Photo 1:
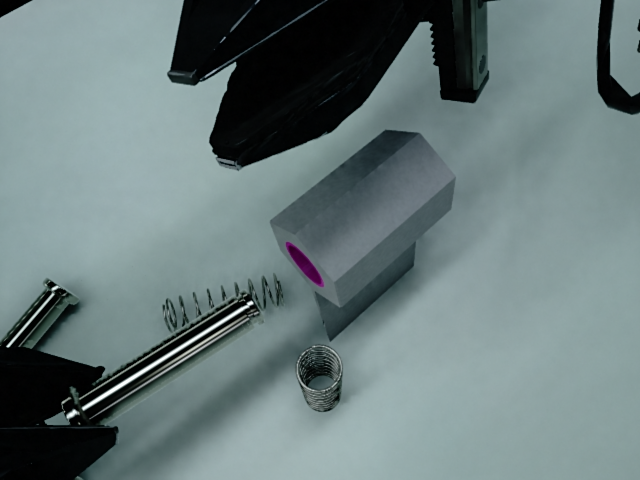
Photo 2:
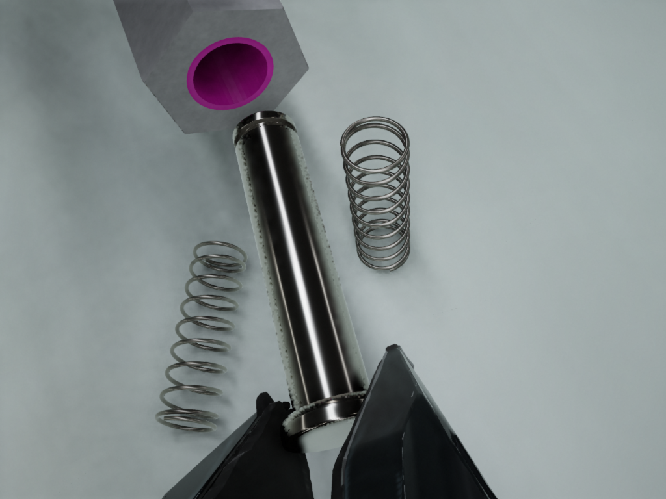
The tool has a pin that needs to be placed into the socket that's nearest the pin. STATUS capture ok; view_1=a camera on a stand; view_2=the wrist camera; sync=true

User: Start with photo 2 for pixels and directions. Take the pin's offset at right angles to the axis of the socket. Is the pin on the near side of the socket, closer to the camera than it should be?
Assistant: Yes

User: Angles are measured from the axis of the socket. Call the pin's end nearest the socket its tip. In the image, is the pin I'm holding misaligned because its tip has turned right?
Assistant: Yes

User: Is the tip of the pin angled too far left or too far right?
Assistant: Too far right

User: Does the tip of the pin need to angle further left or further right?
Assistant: Further left
